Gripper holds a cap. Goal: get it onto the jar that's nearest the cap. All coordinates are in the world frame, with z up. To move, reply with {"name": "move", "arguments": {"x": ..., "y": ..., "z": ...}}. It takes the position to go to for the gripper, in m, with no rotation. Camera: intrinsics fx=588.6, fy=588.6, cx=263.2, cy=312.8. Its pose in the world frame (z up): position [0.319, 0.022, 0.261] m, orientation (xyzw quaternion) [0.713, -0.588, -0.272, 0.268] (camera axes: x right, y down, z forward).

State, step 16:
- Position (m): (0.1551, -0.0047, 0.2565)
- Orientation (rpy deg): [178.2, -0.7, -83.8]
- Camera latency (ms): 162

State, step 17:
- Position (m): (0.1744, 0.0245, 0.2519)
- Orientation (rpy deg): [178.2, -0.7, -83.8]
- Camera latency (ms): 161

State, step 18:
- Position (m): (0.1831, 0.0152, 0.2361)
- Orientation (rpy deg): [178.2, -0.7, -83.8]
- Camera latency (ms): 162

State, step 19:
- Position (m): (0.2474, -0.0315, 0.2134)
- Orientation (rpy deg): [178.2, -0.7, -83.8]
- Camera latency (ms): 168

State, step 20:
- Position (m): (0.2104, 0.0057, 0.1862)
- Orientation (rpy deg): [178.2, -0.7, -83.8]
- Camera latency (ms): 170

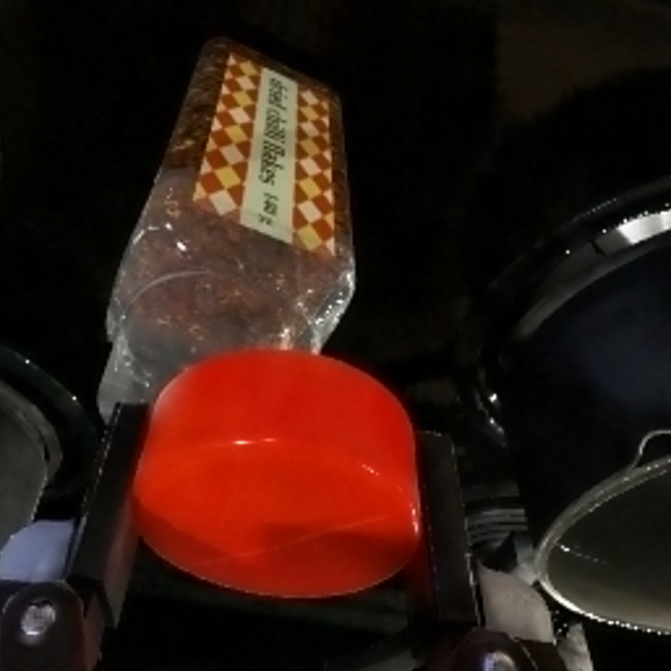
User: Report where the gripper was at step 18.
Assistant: (0.1831, 0.0152, 0.2361)
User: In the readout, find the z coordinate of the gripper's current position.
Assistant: 0.1862
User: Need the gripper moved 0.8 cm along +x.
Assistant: {"name": "move", "arguments": {"x": 0.2184, "y": 0.0057, "z": 0.1862}}
